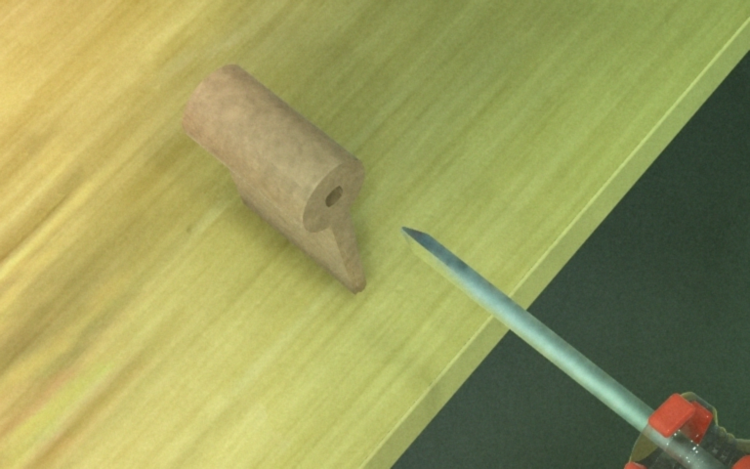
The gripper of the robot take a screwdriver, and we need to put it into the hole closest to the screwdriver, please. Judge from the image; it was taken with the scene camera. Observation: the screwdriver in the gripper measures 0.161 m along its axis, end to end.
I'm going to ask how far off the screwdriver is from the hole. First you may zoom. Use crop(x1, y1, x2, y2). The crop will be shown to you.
crop(320, 110, 520, 310)
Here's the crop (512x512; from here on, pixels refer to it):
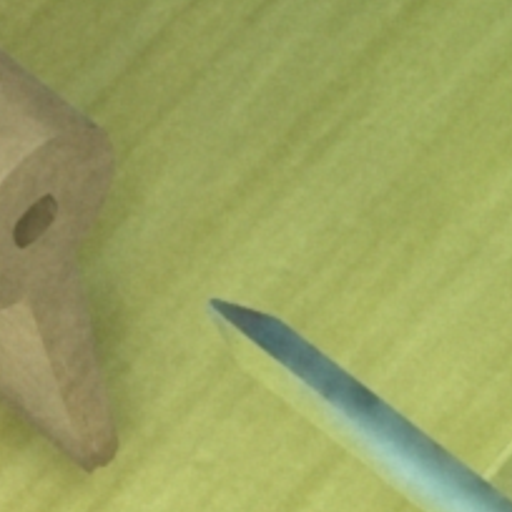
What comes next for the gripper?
Shift the screwdriver 4.1 mm toward the bottom of the picture and 1.2 mm nearer to the camera. Then guide it straight in.
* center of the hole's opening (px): (35, 221)
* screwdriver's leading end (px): (210, 304)
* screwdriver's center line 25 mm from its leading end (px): (406, 458)
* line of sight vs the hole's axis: 63.3 degrees
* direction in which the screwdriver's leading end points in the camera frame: [-0.71, -0.56, 0.42]
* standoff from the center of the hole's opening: 18.9 mm
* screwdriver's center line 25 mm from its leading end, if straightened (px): (405, 458)
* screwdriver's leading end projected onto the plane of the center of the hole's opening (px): (67, 190)
